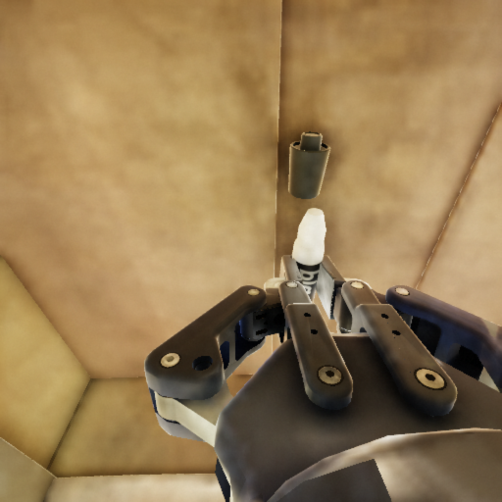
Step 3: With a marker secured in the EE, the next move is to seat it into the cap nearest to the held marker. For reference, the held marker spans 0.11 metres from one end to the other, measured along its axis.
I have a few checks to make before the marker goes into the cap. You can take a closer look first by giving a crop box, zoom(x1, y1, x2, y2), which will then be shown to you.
zoom(270, 170, 410, 310)
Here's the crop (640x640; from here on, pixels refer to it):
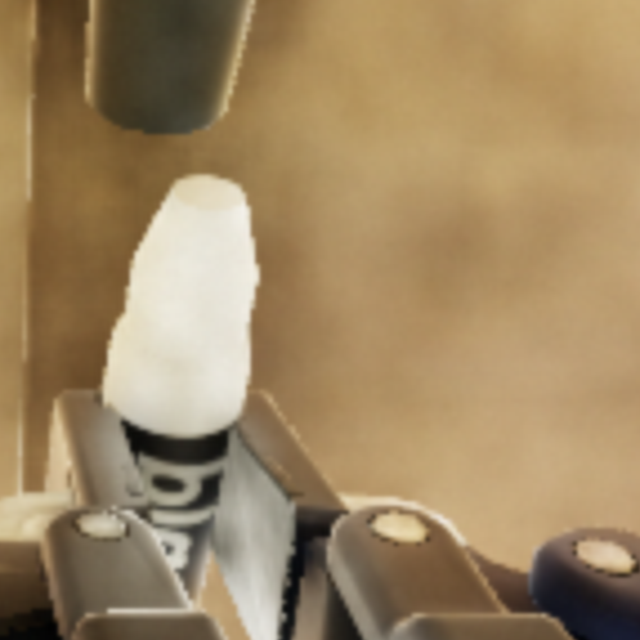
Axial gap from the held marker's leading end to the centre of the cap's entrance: 8.9 mm
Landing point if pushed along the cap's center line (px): [221, 120]
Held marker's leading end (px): [208, 193]
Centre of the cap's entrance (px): [155, 102]
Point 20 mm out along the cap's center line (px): [133, 256]
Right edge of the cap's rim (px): [223, 110]

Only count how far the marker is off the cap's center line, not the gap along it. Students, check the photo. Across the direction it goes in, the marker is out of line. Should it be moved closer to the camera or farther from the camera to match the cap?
Farther
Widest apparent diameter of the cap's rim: 134 px
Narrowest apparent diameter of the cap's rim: 55 px
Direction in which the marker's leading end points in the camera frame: [0.02, -0.80, -0.61]
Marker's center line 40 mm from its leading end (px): [160, 461]

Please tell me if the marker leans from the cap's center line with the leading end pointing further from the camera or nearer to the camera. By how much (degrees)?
0°
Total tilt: 0°
